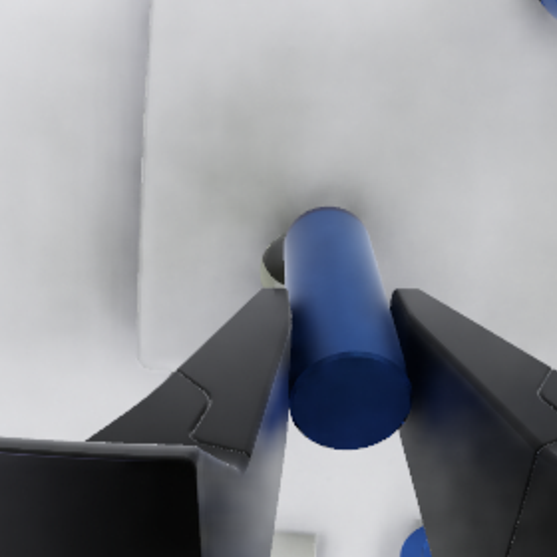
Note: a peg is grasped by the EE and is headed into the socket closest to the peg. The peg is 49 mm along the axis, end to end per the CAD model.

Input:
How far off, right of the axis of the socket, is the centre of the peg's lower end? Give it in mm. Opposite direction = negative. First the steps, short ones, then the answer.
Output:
Leading end at (326, 245), socket at (303, 271)
Gap along the axis ≈ 4.2 mm
Pushed straight in, it lands at (325, 239)
Its miss has a component of 26.8 px right
Scale that way ≈ 5.22 px/mm
Offset = 26.8 / 5.22 = 5.1 mm
Final answer: 5.1
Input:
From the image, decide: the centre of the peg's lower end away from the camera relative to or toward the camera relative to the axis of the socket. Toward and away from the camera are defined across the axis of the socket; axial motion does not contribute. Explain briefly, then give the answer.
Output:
Leading end at (326, 245), socket at (303, 271)
Gap along the axis ≈ 4.2 mm
Pushed straight in, it lands at (325, 239)
Its miss has a component of 28.2 px toward the camera
Scale that way ≈ 4.98 px/mm
Offset = 28.2 / 4.98 = 5.7 mm
Final answer: toward
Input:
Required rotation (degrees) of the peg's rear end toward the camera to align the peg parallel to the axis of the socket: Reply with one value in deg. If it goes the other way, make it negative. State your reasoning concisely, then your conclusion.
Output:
If it were straight, the peg would be seen about 17° from end-on
It's seen about 25° from end-on
Its rear end leans 25 - 17 = 8° away from the camera, so its leading end points toward the camera
Final answer: 8
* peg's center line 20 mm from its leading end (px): (335, 297)
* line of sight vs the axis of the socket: 19 degrees
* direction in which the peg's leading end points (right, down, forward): [0.02, -0.41, 0.91]
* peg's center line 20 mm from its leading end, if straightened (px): (335, 281)
